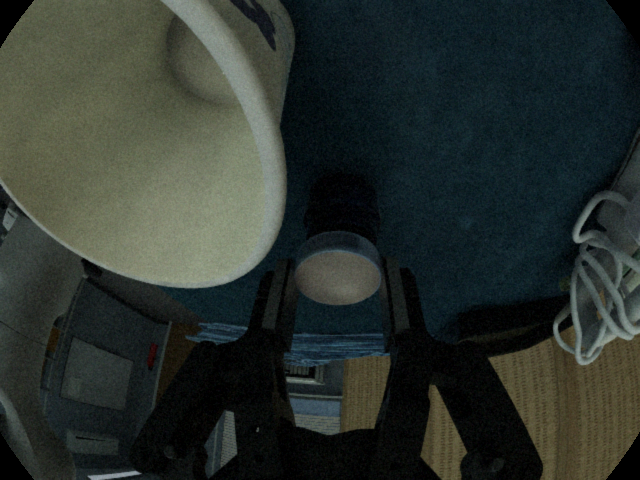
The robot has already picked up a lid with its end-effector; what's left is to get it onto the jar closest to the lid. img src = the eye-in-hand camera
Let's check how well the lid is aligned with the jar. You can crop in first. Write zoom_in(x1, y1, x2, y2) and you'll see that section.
zoom_in(250, 200, 410, 360)
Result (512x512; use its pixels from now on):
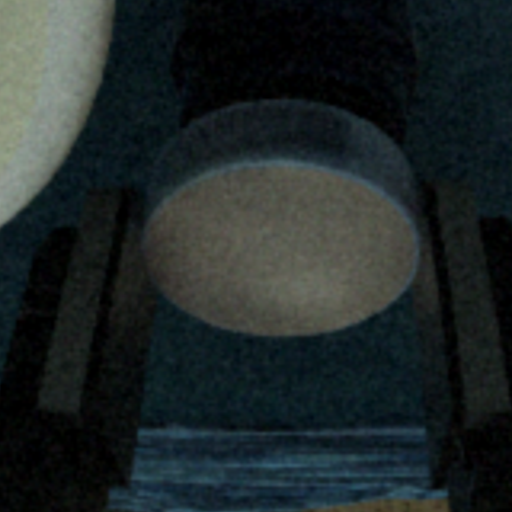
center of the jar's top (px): [293, 136]
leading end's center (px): [281, 199]
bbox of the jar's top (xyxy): [180, 64, 407, 193]
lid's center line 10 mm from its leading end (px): [280, 250]
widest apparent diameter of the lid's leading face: 264 px
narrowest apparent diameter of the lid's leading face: 179 px
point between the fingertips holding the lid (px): [279, 254]
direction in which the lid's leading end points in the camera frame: [0.06, -0.68, 0.73]
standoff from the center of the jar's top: 11 mm
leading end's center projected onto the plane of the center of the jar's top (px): [283, 136]
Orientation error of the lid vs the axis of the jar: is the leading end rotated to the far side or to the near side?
far side
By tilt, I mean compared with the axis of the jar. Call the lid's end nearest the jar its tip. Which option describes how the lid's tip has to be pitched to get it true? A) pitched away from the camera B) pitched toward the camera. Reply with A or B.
B
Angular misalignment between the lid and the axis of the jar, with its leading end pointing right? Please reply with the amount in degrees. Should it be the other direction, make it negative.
-1
